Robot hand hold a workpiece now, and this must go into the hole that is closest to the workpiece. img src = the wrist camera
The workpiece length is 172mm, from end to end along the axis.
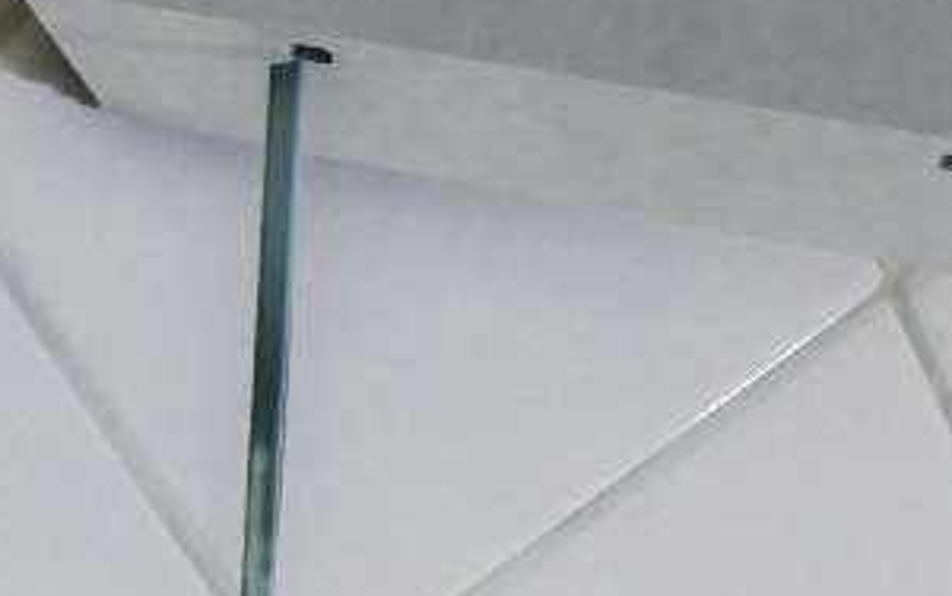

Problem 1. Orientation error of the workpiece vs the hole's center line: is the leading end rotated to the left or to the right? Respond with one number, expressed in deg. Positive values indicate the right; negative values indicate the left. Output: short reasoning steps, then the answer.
Leading end at [287, 68]
50 mm back along its center line: [263, 502]
If it were straight, that would be at [168, 502]
The difference has a component of 88.9 px to the right
At about 7.74 px/mm, that's 88.9 / 7.74 = 11.5 mm
Its back end leans asin(11.5 / 50) = 13° that way, so its leading end points to the left
So: -13
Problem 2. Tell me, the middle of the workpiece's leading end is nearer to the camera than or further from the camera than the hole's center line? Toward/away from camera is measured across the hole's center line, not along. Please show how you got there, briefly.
Leading end at [287, 68], hole at [307, 53]
Gap along the axis ≈ 1.3 mm
Pushed straight in, it lands at [291, 55]
Its miss has a component of 6.4 px further from the camera
Scale that way ≈ 3.26 px/mm
Offset = 6.4 / 3.26 = 2.0 mm
So: Further
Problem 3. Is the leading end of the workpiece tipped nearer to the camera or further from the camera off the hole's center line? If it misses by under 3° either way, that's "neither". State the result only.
Further
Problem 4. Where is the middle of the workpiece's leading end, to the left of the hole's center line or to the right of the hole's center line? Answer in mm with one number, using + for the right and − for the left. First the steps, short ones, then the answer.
Leading end at [287, 68], hole at [307, 53]
Gap along the axis ≈ 1.3 mm
Pushed straight in, it lands at [291, 55]
Its miss has a component of 14.9 px to the left
Scale that way ≈ 8.45 px/mm
Offset = 14.9 / 8.45 = 1.8 mm
So: -1.8
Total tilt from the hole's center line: 19°
